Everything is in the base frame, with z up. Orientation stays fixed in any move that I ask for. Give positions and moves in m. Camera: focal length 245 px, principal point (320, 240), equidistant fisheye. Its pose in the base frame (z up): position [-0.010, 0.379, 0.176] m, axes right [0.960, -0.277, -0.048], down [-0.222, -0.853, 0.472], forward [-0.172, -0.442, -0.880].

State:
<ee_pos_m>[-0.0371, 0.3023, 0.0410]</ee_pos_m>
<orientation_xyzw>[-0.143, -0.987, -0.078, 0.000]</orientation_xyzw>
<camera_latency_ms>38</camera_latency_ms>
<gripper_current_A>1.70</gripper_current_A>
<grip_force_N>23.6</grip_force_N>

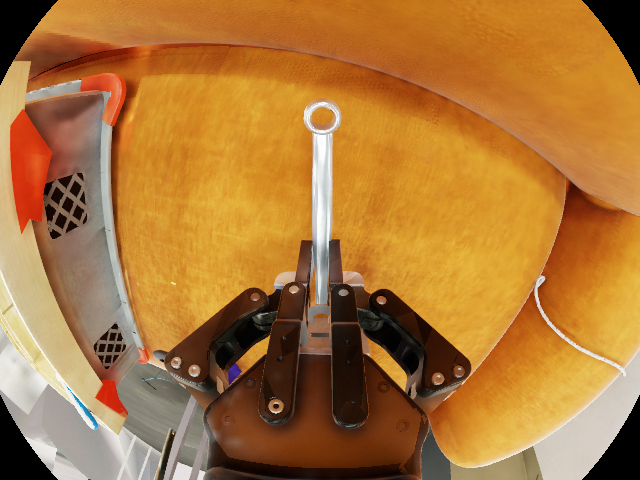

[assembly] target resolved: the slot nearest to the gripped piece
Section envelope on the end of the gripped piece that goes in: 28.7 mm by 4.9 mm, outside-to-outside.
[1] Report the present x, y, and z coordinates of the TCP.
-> [-0.0371, 0.3023, 0.0410]
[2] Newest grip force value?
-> 23.6 N
